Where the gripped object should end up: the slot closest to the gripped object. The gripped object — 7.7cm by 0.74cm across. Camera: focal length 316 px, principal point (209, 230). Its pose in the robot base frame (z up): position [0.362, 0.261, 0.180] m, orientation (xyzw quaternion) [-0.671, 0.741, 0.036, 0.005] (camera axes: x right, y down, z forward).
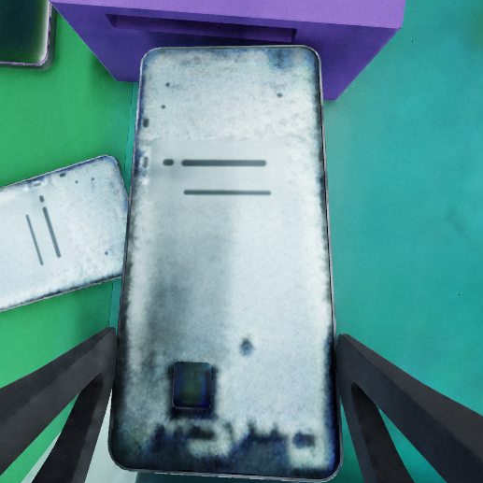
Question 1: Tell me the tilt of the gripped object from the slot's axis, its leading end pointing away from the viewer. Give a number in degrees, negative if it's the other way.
16

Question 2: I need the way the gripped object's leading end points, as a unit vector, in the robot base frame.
[0.96, -0.11, -0.26]

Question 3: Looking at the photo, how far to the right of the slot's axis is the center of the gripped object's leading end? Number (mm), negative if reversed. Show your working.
Leading end at (229, 51), slot at (200, 28)
Gap along the axis ≈ 5.3 mm
Pushed straight in, it lands at (230, 39)
Its miss has a component of 31.2 px to the right
Scale that way ≈ 2.31 px/mm
Offset = 31.2 / 2.31 = 13.5 mm
Answer: 13.5

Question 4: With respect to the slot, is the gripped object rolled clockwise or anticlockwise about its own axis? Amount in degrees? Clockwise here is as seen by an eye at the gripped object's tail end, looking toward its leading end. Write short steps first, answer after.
Across its leading end, its midline runs from (152, 53) to (308, 50)
Matched to the slot, that would run from (152, 52) to (308, 50)
So it's rolled about 0°
Answer: 0 degrees

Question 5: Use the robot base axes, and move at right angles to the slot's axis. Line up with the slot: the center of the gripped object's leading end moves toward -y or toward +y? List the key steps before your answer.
Move to the right ≈ -13.5 mm, along [-0.21, -0.97, -0.10]
Move away from the viewer ≈ -5.1 mm, along [0.02, 0.10, -0.99]
y: -13.5 × -0.97 + -5.1 × 0.1 = 12.6 mm
Answer: +y

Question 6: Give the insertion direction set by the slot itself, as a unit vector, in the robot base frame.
[0.98, -0.21, 0.00]

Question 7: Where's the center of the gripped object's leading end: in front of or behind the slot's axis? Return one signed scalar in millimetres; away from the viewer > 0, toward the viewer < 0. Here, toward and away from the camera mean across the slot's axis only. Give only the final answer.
5.1

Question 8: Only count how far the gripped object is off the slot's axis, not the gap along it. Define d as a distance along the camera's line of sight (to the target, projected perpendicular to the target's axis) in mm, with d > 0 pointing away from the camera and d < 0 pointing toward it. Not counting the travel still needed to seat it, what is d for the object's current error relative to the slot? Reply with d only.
5.1

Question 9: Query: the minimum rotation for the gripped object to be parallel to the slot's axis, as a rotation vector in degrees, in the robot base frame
[-3, -15, -6]

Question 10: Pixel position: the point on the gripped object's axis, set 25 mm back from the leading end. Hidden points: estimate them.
(228, 101)

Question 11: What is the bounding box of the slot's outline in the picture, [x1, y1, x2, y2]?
[104, 13, 298, 42]

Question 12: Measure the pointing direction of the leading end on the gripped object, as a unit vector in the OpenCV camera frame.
[0.03, -0.98, 0.22]

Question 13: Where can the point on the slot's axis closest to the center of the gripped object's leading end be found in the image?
(199, 41)
